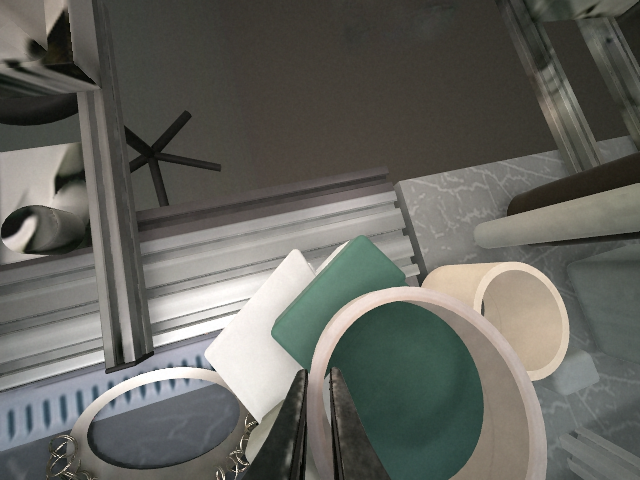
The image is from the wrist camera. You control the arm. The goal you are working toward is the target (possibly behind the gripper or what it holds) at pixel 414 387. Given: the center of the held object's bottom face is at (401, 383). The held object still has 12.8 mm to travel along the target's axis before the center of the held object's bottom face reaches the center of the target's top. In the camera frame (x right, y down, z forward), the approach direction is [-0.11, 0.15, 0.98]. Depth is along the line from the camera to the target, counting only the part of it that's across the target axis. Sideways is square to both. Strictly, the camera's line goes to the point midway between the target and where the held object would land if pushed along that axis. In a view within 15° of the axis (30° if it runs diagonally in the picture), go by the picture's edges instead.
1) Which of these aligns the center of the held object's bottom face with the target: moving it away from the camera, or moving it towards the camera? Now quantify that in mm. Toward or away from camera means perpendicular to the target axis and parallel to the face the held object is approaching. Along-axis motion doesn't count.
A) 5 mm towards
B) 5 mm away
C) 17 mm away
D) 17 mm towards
C
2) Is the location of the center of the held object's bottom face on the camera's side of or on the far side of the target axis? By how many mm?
Camera's side, 17 mm
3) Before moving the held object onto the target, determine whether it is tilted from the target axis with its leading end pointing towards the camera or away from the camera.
Away
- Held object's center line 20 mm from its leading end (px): (420, 403)
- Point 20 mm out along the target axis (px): (440, 413)
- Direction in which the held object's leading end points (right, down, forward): [0.01, 0.30, 0.95]
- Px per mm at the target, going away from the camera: 1.8
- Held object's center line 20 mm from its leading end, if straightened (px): (427, 412)
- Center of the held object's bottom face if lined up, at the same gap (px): (429, 402)
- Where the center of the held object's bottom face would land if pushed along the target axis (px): (389, 370)
